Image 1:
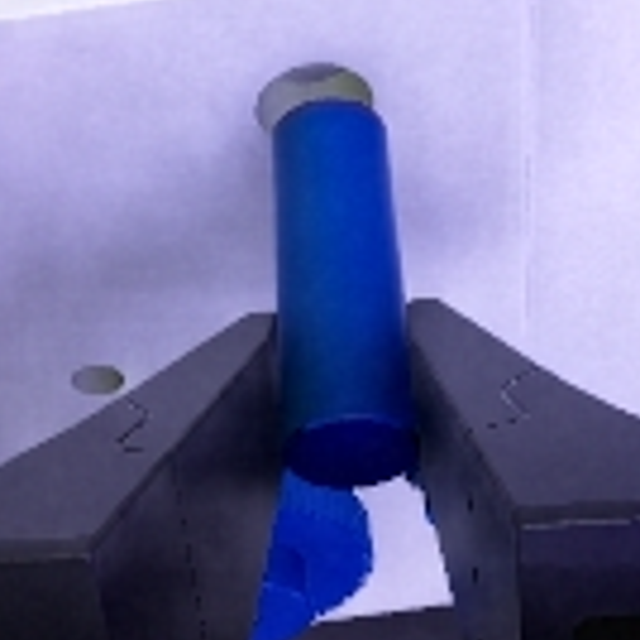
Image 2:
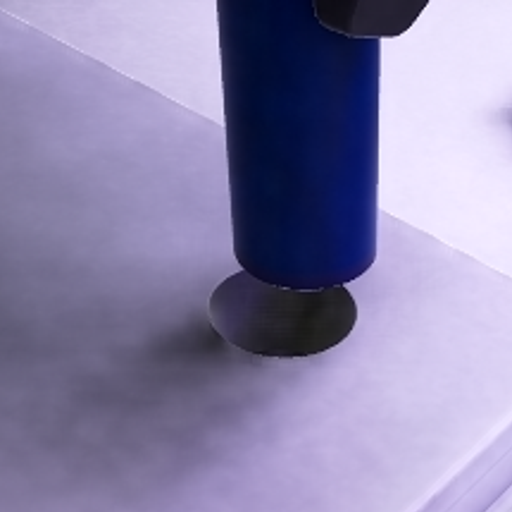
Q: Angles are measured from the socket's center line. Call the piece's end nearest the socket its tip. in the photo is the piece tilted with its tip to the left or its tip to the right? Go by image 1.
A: right
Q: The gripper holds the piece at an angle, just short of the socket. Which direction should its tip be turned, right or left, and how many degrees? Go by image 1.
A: Left, 3 degrees
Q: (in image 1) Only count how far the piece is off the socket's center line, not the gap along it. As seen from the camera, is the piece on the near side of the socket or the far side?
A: near
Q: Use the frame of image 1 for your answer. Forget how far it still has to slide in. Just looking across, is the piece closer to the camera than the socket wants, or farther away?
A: closer
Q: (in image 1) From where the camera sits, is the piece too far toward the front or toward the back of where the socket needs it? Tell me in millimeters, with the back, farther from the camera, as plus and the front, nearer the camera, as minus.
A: -2.1 mm
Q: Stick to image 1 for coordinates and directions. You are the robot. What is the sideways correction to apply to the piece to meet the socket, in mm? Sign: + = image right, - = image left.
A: -1.4 mm
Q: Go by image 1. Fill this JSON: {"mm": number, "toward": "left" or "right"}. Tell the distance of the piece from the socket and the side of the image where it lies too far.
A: {"mm": 1.4, "toward": "right"}
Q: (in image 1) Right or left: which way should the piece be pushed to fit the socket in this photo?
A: It should be pushed to the left.
